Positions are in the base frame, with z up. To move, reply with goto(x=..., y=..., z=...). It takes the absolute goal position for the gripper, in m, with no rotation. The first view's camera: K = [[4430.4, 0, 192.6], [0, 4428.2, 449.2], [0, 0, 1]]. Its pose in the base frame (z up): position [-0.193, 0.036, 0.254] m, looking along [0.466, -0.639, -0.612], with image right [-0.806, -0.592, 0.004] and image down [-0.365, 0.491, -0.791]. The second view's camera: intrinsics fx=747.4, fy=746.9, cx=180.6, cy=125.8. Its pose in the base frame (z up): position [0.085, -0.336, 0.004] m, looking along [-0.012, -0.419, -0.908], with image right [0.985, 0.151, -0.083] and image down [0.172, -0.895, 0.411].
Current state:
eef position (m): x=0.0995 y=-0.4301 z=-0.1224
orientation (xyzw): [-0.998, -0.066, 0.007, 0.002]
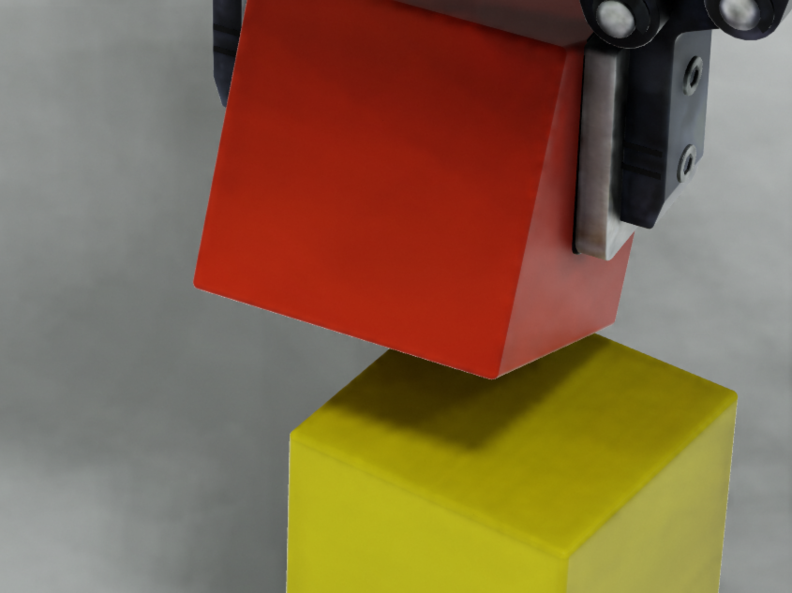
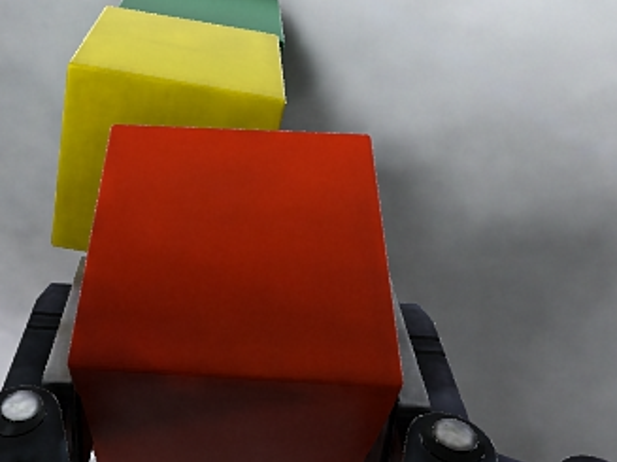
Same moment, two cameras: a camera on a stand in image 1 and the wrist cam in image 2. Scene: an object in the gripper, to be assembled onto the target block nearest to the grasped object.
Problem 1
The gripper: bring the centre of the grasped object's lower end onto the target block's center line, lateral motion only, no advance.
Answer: goto(x=0.0825, y=-0.4351, z=-0.1224)
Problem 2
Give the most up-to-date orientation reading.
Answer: [-0.998, -0.066, 0.007, 0.002]
